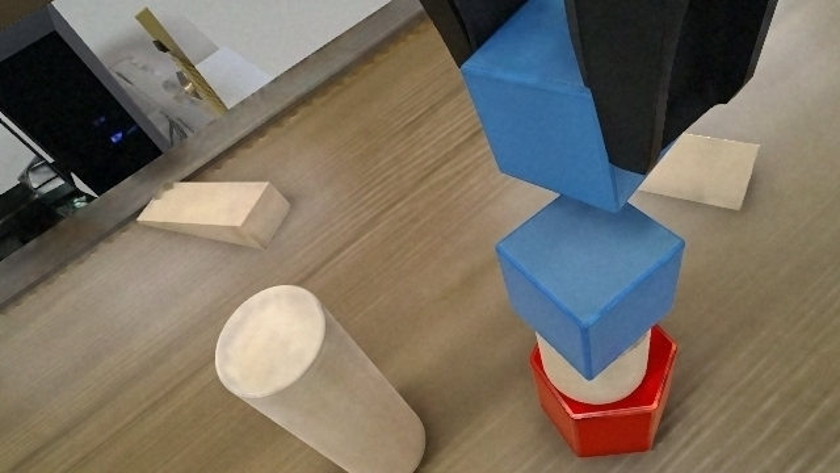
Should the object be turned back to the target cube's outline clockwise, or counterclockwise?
clockwise

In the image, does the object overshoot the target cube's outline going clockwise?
No.

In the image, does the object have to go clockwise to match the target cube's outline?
Yes.

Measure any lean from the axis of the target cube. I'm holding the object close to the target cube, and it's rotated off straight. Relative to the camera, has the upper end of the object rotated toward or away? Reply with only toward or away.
away

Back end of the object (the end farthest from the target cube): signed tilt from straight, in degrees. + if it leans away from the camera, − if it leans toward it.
3°

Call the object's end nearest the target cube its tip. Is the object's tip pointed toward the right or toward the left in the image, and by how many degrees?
Toward the right, 7°

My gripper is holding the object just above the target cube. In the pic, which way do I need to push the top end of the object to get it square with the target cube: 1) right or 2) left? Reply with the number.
1

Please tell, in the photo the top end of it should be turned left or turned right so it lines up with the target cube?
right

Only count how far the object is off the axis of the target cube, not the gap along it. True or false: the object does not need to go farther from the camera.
True

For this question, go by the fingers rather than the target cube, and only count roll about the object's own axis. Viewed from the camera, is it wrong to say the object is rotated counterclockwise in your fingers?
No

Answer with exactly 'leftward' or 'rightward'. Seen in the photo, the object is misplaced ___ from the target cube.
rightward
